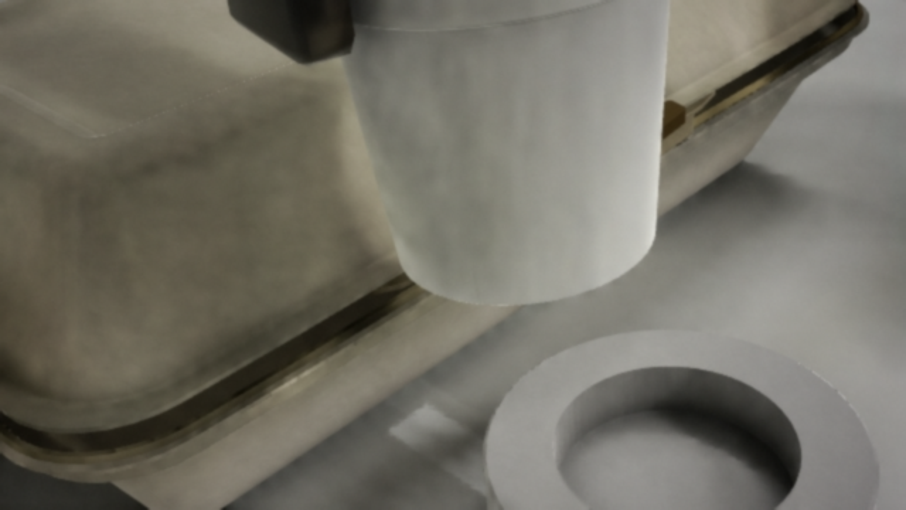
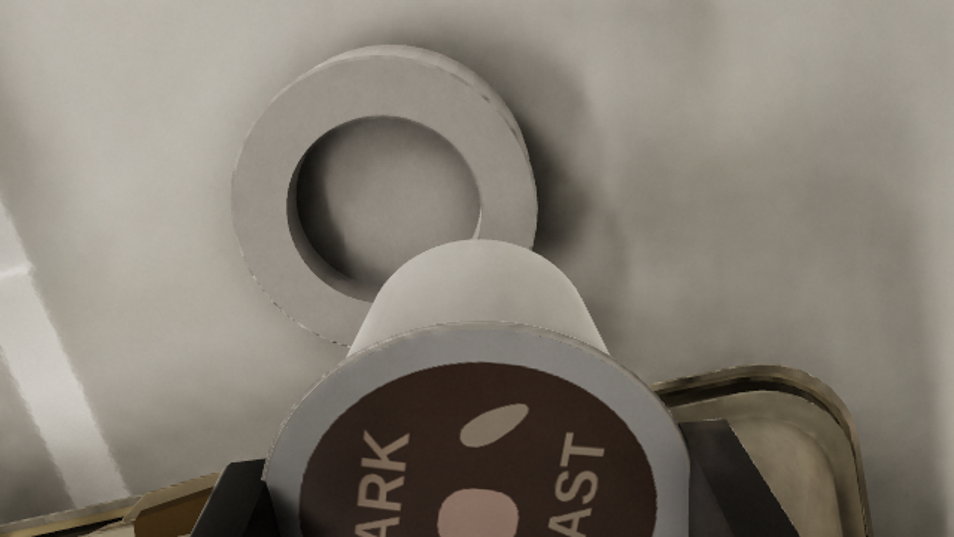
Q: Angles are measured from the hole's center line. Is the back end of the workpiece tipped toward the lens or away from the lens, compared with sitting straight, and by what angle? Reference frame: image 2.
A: Away from the lens, 5°

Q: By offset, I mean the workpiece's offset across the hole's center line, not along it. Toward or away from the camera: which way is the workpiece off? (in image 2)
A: Away from the camera

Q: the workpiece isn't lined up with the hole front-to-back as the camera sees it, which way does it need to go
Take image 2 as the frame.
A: forward, toward the camera

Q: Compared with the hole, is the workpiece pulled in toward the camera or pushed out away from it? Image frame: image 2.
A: Pushed out

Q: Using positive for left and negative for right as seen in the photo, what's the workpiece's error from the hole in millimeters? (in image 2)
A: -21 mm

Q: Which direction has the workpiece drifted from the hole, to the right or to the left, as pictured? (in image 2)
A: It has drifted to the right.
